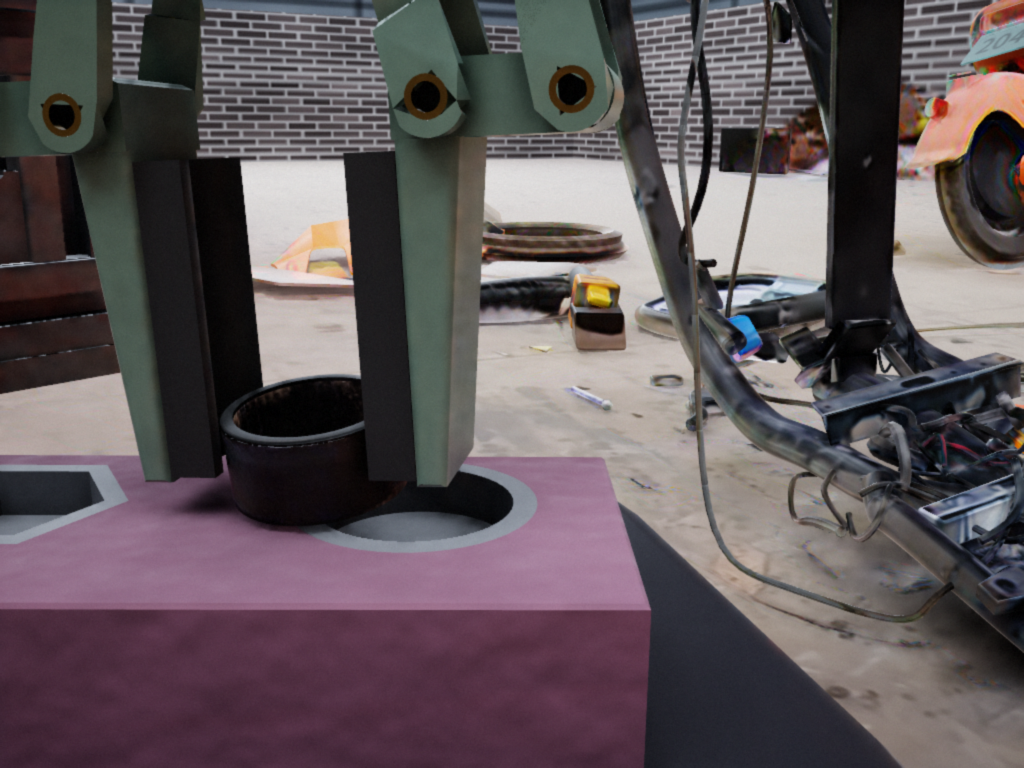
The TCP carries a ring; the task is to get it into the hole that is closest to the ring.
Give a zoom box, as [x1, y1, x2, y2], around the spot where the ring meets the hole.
[40, 148, 660, 768]
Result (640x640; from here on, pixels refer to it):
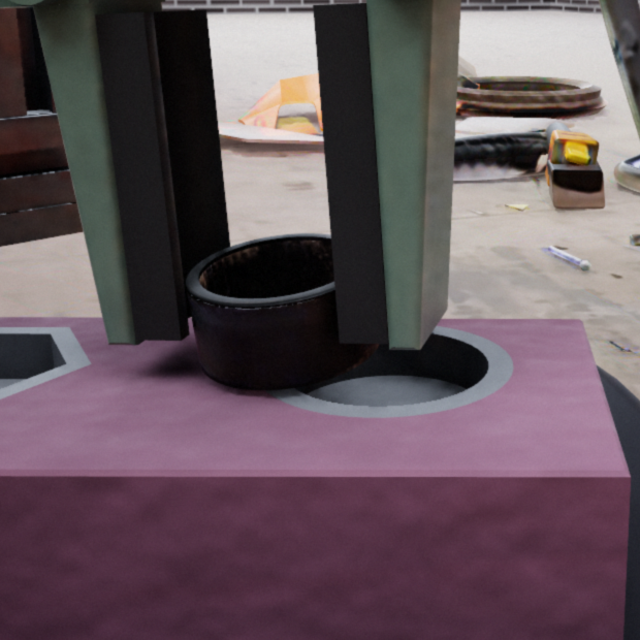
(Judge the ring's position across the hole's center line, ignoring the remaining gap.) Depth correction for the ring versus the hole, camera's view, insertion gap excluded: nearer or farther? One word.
nearer
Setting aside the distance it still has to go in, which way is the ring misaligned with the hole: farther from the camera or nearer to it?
Farther
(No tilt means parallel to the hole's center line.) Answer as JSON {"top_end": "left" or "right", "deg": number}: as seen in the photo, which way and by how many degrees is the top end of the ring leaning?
{"top_end": "left", "deg": 5.3}
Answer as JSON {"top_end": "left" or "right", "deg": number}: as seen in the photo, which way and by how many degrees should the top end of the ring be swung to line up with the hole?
{"top_end": "right", "deg": 5.3}
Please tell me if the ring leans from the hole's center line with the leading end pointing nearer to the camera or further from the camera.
further
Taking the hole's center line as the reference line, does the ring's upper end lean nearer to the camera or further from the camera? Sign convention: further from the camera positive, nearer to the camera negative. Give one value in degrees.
-6.3
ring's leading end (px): [291, 345]
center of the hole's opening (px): [386, 364]
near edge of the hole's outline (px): [392, 406]
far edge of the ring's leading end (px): [293, 308]
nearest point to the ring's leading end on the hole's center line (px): [386, 347]
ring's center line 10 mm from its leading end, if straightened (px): [289, 287]
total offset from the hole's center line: 15.6 mm
